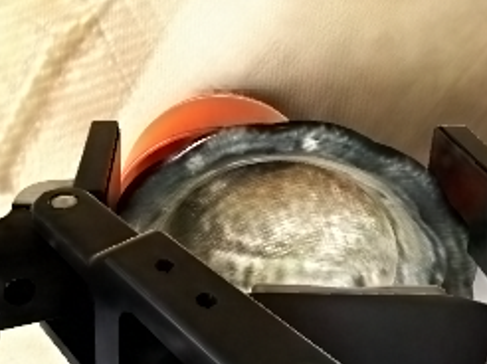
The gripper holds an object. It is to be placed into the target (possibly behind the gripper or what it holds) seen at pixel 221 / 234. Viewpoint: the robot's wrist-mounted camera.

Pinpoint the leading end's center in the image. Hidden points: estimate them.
(270, 229)
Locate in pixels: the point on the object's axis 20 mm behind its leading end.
(278, 274)
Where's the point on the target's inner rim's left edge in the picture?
(112, 238)
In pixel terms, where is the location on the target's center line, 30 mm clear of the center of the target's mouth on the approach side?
(221, 297)
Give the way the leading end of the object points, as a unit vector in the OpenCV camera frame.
[0.09, -0.32, 0.94]
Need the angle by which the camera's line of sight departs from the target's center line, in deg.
34°
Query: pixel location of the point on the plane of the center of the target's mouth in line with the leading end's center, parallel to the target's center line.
(266, 199)
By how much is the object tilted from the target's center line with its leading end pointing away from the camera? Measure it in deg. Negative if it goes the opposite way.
0
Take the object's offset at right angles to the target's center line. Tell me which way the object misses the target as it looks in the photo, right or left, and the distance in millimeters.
Right, 14.9 millimeters
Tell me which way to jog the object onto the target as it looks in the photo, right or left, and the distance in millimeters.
Left, 14.9 millimeters
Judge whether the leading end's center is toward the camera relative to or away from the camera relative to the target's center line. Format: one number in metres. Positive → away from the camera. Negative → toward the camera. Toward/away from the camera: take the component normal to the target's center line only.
-0.0120
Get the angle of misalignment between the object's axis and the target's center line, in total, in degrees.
1°
